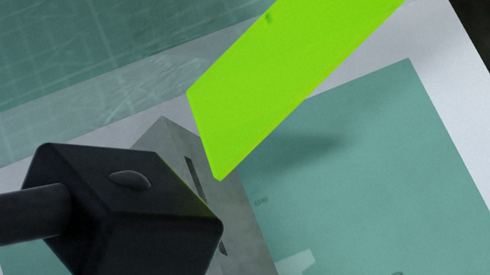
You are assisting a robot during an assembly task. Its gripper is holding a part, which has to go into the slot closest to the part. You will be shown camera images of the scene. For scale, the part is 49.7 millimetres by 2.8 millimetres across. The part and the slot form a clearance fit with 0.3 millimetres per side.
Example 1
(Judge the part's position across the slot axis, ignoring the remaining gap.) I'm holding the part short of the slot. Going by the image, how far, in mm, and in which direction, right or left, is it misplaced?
17.0 mm, left

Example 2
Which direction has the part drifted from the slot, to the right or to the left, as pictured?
It has drifted to the left.

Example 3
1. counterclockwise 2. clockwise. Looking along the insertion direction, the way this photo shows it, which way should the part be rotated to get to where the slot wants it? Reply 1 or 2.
1

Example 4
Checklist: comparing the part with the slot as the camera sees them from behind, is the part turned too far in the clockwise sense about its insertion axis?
Yes

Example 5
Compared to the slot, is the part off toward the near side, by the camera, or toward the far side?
Toward the far side, 21.6 mm.
